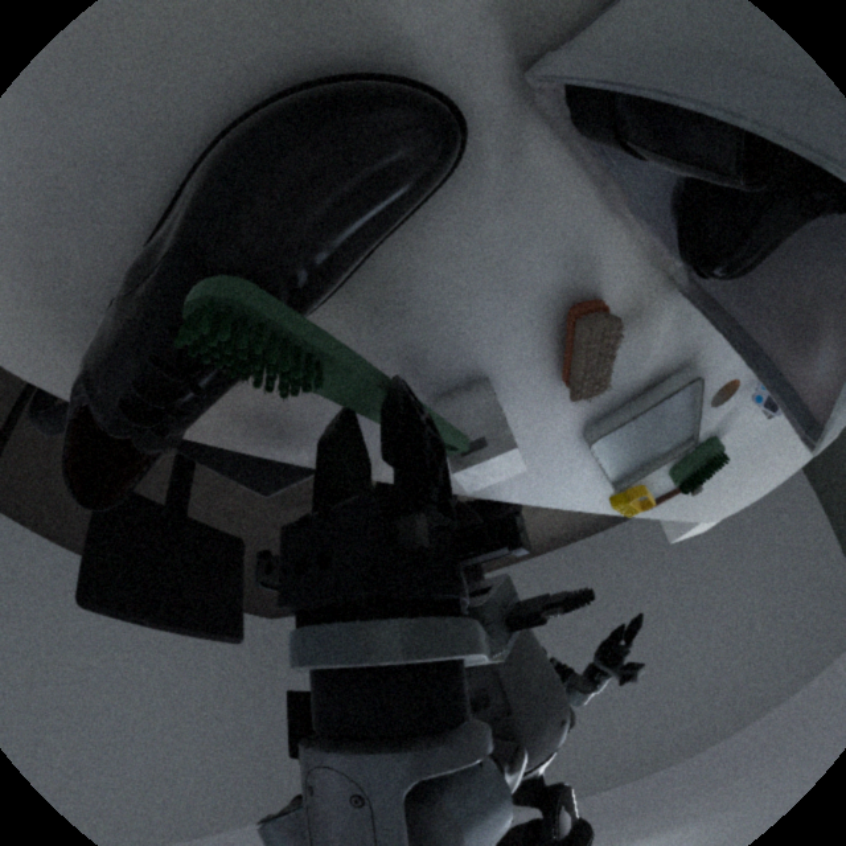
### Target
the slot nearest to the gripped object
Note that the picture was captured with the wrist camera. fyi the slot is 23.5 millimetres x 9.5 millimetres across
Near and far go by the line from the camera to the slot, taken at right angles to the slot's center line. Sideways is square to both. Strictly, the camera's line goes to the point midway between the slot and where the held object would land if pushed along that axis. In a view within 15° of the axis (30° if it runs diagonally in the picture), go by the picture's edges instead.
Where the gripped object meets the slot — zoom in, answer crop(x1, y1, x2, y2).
crop(380, 380, 520, 520)
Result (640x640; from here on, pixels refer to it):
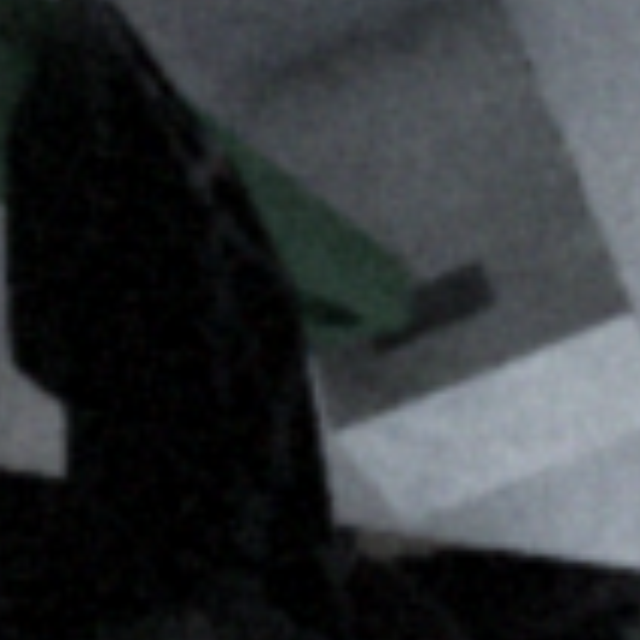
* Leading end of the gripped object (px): [369, 314]
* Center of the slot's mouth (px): [421, 310]
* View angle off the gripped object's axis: 28.1°
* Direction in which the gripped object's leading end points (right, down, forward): [0.49, 0.29, 0.82]
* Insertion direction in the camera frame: [0.41, 0.51, 0.75]
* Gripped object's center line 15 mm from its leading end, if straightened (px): [336, 267]
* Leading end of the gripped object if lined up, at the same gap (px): [401, 279]
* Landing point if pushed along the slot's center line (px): [390, 344]

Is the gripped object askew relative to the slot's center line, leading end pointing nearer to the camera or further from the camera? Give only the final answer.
Further

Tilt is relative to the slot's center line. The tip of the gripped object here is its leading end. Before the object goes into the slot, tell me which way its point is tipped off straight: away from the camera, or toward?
Away

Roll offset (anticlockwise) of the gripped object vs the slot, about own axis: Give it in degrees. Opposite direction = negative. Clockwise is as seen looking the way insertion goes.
-17.0

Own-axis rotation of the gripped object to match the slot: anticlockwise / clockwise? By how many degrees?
17.0° anticlockwise

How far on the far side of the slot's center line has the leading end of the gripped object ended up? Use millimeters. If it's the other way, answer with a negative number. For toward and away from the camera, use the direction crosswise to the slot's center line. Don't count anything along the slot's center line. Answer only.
-2

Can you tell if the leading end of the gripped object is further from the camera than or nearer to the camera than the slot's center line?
Nearer

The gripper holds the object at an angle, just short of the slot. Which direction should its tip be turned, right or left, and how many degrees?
Left, 11.1 degrees

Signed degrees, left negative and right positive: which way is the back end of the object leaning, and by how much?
-11.1°
